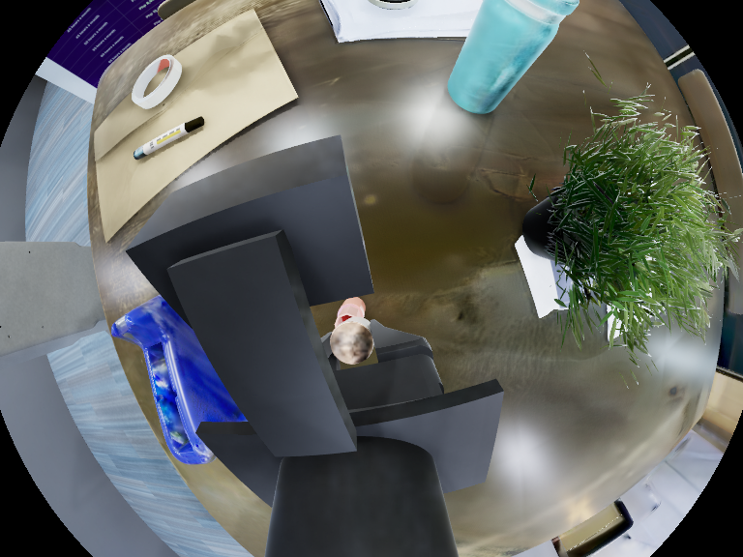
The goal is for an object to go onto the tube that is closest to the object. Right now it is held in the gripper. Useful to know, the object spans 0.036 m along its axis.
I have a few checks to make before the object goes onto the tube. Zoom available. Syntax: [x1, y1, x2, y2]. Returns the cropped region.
[310, 290, 410, 390]
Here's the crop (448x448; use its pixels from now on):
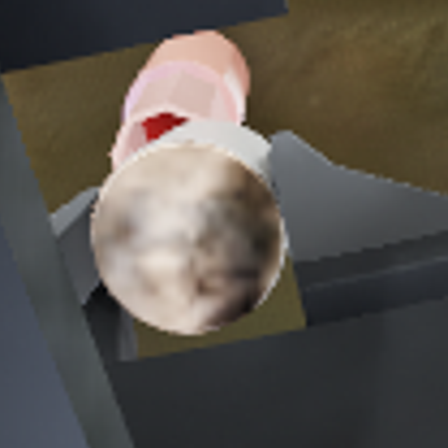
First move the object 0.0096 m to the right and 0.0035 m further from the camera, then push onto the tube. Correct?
Not yet. That move goes the wrong way. Tilt the object's back end 4 degrees to the right and 8 degrees further from the camera, pivoting on its leading end. Shift the object 0.0096 m to the left and 0.0035 m further from the camera. Then slide it straight on.
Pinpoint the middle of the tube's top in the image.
[166, 157]
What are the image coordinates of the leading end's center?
[212, 200]
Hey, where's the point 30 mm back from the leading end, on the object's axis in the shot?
[191, 231]
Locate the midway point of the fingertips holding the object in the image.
[198, 199]
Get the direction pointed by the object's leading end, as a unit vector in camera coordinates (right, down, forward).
[0.05, 0.07, 1.00]
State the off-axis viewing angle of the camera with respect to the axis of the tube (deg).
15 degrees
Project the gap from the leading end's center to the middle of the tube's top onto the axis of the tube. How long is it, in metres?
Can't tell exactly at this size: roughly 0.0210 to 0.0440 m. A closer look would help.
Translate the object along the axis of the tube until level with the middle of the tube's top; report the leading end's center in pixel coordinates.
[222, 155]
